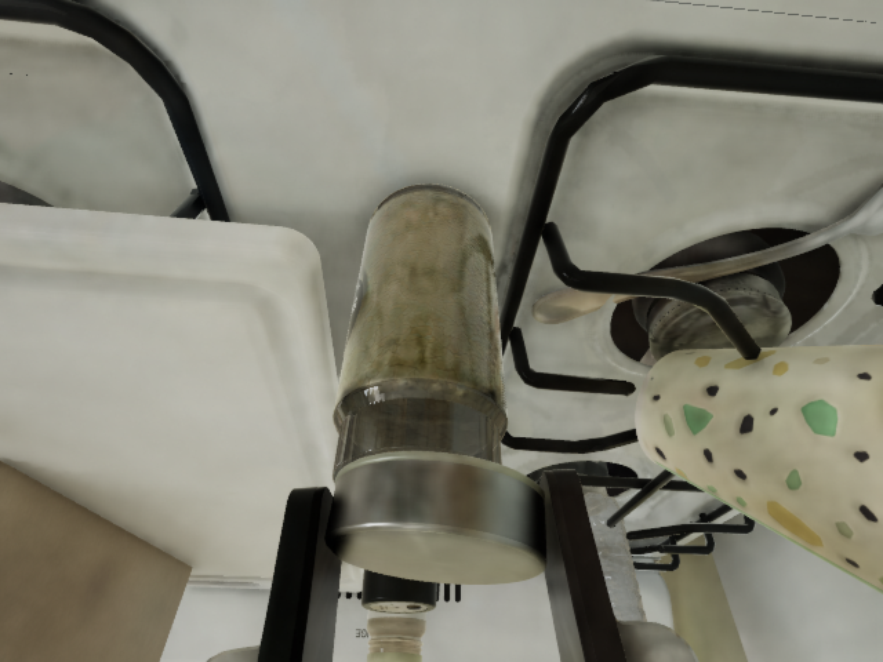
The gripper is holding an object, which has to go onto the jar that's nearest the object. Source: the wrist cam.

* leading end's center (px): (439, 493)
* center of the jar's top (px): (417, 484)
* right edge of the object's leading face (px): (544, 504)
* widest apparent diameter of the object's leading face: 211 px
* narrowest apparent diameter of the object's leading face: 74 px
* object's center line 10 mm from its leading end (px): (435, 542)
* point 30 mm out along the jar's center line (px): (410, 643)
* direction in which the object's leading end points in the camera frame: [0.09, -0.78, 0.62]
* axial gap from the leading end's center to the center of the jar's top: 2.9 mm
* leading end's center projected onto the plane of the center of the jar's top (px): (440, 480)
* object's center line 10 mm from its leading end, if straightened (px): (439, 542)

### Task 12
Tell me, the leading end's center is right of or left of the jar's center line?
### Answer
right

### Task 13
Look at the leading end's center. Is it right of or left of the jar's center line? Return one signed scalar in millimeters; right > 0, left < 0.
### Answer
5.0

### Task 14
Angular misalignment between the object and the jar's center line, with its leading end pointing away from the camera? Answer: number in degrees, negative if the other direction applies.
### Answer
-1

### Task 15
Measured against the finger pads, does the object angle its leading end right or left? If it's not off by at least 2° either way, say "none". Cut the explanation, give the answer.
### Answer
right

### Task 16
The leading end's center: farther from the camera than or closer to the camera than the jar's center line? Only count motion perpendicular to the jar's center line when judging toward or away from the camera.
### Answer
closer

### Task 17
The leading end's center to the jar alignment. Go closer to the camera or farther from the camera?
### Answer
farther

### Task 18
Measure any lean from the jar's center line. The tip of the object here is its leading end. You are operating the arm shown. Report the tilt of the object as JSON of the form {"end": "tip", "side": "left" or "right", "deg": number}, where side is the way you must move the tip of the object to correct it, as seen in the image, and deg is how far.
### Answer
{"end": "tip", "side": "left", "deg": 4}

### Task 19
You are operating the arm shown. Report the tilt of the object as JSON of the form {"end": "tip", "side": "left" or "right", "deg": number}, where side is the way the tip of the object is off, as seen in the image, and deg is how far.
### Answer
{"end": "tip", "side": "right", "deg": 4}
